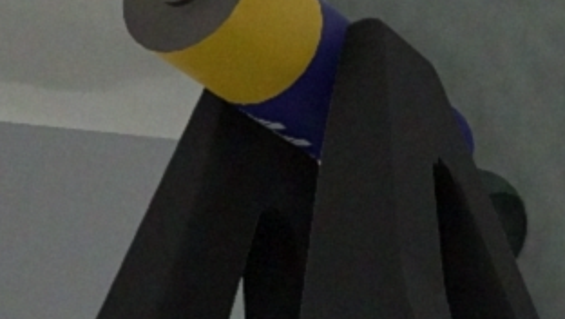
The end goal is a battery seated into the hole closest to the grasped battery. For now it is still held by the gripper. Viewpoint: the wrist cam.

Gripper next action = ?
Tilt the battery's rear end 13 degrees right and 9 degrees down in the image, pivoting on its leading end. Shift the battery 1.7 mm right and 5.1 mm down in the image. Then slide it straight in.

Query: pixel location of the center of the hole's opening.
(471, 225)

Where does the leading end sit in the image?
(422, 157)

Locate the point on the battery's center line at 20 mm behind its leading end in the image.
(340, 96)

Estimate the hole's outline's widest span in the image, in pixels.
116

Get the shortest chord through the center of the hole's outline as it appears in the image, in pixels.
109

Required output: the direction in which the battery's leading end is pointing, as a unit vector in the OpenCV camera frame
[0.40, 0.47, 0.79]

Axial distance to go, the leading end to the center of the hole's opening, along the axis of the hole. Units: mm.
Can't tell exactly from nearly end-on: roughly 18 to 37 mm. A look from the side would settle it.

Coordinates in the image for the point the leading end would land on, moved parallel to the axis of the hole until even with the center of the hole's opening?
(459, 186)

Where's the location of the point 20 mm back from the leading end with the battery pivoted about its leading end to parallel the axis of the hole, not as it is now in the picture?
(378, 122)

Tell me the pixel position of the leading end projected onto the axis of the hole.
(435, 200)
